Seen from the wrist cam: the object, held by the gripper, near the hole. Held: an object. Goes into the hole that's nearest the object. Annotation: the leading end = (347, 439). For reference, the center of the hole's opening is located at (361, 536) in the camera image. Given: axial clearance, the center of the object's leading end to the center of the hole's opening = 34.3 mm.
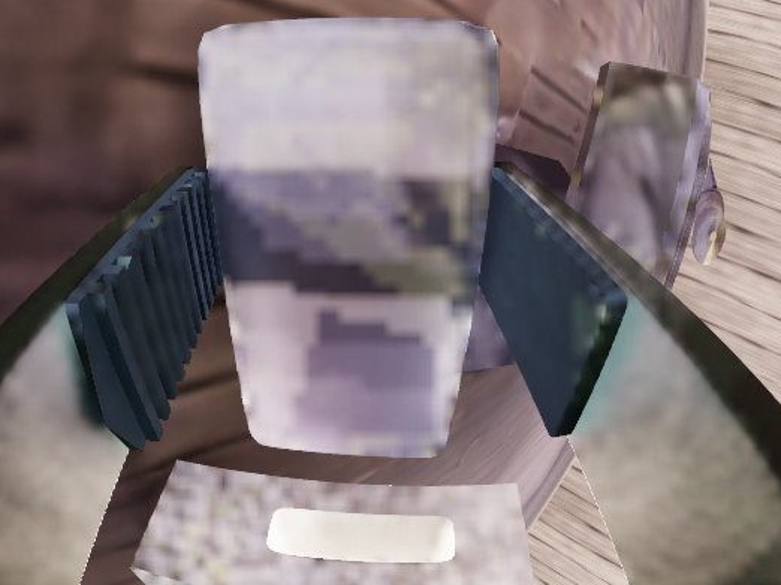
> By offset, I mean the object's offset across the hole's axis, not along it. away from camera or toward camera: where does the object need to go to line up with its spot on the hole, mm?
toward camera, 13.2 mm
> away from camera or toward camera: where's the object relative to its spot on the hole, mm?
away from camera, 13.2 mm
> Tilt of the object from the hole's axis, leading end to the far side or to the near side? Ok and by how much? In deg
1° to the near side
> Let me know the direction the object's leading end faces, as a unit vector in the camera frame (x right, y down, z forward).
[0.01, 0.91, 0.41]
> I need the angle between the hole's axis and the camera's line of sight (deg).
26
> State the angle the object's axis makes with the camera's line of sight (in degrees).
39
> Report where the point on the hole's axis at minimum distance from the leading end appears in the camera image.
(364, 479)
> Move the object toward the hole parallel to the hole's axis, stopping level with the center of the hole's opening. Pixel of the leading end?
(347, 502)
